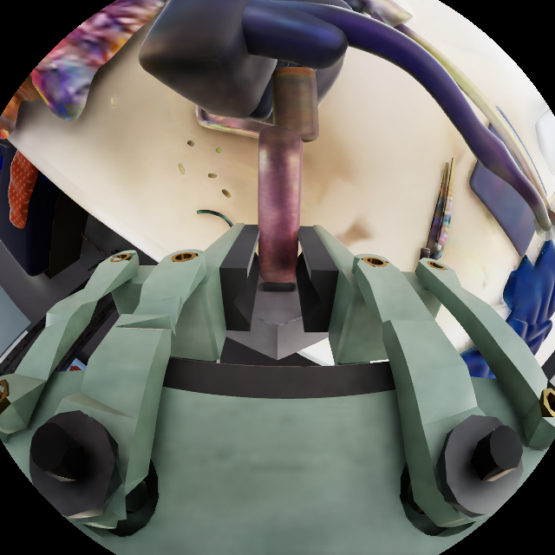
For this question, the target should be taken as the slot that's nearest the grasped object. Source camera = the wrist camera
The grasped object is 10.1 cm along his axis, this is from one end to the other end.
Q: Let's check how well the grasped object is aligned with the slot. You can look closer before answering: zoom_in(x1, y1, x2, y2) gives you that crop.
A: zoom_in(150, 100, 390, 340)
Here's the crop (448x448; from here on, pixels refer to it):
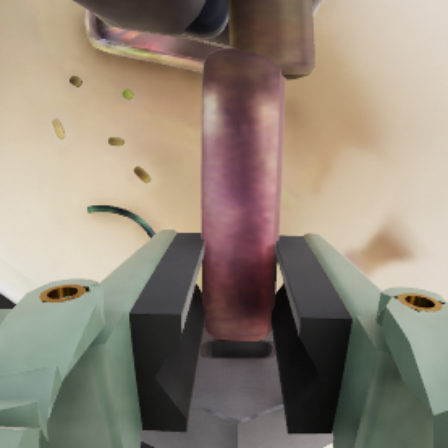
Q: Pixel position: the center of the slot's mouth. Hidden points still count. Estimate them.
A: (238, 349)
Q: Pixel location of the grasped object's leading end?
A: (240, 337)
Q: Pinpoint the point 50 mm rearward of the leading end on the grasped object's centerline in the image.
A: (242, 142)
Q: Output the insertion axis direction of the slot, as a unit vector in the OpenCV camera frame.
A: [0.00, 0.89, 0.46]
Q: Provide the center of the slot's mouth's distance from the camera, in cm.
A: 11.7 cm
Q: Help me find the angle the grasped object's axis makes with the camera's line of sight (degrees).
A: 61.7 degrees
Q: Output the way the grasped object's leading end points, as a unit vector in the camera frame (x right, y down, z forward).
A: [-0.01, 0.89, 0.46]
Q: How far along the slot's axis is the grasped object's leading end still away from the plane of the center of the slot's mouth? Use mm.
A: 6.3 mm
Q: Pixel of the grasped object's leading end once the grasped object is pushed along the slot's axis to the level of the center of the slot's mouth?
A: (239, 358)
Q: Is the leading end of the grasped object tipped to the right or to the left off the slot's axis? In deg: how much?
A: left, 0.4 degrees
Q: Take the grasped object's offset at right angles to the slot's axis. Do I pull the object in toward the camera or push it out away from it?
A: Push it out away from the camera, 4.9 mm.
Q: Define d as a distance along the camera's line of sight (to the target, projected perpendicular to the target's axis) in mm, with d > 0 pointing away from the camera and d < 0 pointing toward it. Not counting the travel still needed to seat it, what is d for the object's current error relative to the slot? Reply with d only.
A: -4.9
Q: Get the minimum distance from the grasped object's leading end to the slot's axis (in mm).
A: 4.9 mm
